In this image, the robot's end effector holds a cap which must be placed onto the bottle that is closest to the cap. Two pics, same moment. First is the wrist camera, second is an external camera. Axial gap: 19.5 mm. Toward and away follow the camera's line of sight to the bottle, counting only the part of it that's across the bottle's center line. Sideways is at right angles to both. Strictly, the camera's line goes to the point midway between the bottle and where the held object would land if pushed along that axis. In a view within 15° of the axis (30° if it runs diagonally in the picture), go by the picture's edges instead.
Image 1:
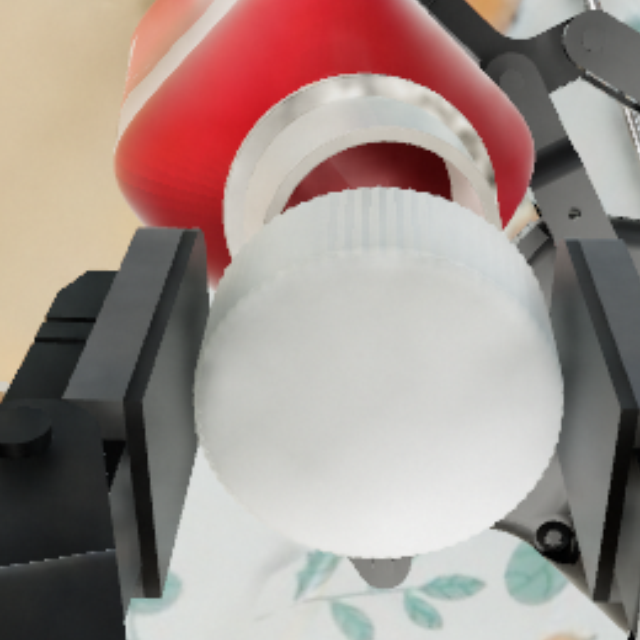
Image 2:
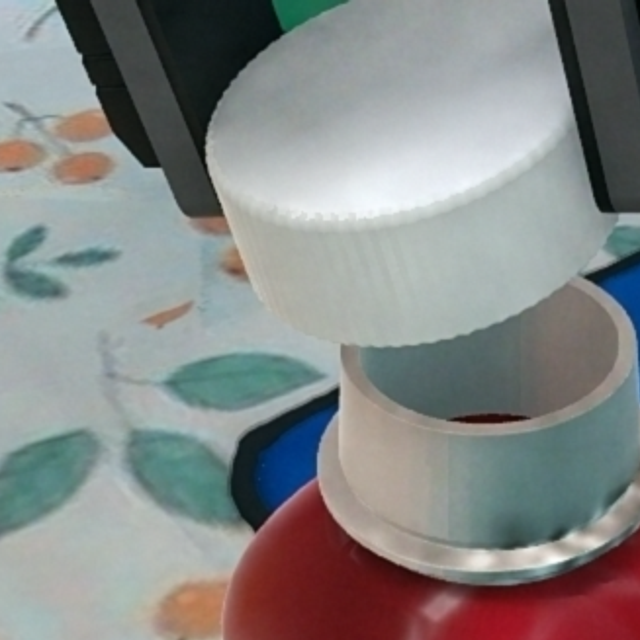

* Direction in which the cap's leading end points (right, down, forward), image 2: [0.29, 0.70, 0.65]
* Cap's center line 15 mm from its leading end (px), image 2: (397, 101)
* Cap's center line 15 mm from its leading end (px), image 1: (379, 412)
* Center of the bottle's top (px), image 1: (383, 249)
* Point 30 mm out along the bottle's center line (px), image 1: (433, 333)
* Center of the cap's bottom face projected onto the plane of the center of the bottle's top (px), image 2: (439, 362)
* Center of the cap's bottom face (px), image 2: (433, 216)
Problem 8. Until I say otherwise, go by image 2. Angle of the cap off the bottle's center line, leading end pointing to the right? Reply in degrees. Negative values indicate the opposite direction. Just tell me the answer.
12
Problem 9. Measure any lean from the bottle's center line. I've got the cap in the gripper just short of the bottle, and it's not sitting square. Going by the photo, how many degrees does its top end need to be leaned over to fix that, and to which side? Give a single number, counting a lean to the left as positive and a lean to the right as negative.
-12°
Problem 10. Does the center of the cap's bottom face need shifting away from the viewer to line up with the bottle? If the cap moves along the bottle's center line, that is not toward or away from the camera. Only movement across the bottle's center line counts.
Yes
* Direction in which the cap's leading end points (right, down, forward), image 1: [-0.04, -0.51, 0.86]
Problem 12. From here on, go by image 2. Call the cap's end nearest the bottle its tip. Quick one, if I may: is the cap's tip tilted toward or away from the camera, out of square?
Away
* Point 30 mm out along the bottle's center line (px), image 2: (483, 109)
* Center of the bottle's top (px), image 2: (487, 340)
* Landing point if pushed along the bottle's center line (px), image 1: (354, 287)
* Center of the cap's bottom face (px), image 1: (380, 343)
